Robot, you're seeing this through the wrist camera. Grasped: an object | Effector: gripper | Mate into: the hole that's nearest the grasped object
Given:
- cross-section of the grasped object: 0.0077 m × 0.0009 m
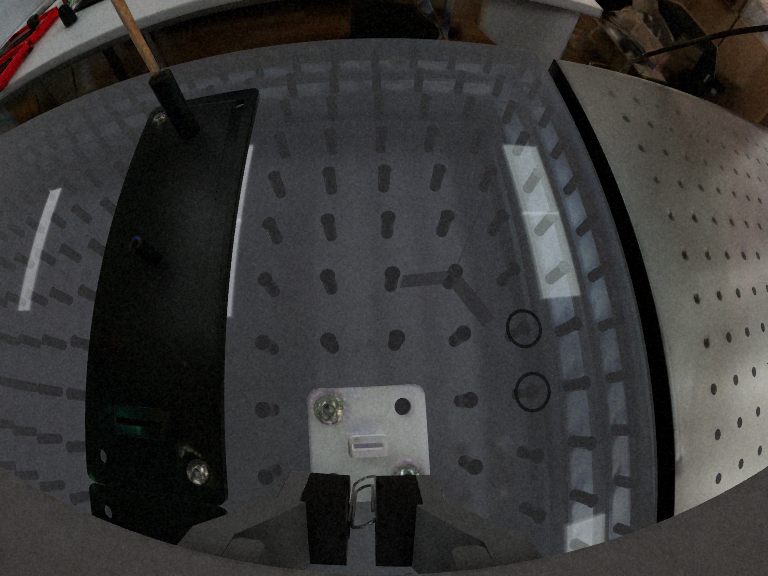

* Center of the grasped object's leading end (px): [365, 477]
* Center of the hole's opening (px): [367, 446]
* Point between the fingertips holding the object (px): [363, 496]
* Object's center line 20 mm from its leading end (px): [363, 502]
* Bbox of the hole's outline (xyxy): [352, 442, 383, 450]
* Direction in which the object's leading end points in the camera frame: [-0.03, 0.20, 0.98]
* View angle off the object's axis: 19.0°
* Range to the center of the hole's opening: 11.7 cm
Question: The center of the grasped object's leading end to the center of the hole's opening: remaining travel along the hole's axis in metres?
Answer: Hard to tell when looking along the axis: about 0.001 to 0.013 m. A side view would settle it.
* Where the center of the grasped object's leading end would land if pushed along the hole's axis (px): [365, 474]
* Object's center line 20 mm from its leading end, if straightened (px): [363, 493]
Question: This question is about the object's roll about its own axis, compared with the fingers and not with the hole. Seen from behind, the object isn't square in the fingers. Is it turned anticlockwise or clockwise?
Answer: anticlockwise
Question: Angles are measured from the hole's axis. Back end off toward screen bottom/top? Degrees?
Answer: Toward screen bottom, 7.4°
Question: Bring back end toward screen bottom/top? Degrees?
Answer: Toward screen top, 7.4°
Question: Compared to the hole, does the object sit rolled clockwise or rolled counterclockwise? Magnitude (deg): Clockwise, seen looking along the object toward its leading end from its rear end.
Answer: 20.8° counterclockwise
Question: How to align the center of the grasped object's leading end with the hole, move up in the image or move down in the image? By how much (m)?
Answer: 0.009 m up
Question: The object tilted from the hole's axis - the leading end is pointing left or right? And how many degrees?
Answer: 0.2° right
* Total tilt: 7.4°
